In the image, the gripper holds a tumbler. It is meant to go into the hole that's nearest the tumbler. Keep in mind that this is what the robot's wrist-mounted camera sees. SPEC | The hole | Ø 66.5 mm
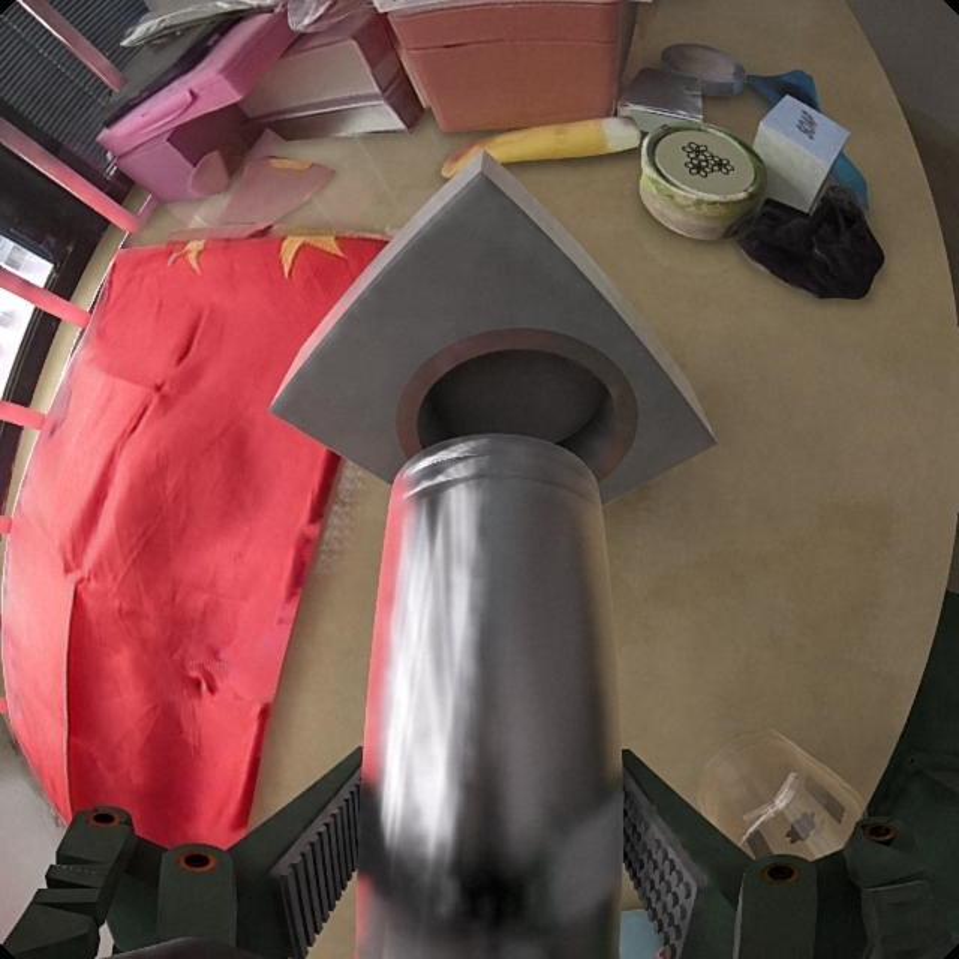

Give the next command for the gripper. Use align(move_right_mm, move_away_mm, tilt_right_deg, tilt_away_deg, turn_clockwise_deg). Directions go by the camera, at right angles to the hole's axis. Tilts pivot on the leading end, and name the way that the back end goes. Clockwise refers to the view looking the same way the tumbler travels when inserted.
align(7.6, -5.7, 0, -7, 0)
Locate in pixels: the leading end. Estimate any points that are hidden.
x=495, y=493
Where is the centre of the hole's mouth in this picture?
x=517, y=433
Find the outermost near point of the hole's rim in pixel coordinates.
x=517, y=348
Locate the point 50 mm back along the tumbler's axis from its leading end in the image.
x=494, y=654
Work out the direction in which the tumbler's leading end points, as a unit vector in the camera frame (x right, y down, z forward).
[0.02, -0.84, 0.55]
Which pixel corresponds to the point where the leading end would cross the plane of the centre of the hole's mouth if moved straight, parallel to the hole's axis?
x=495, y=446
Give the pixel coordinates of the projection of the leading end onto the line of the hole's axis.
x=520, y=480
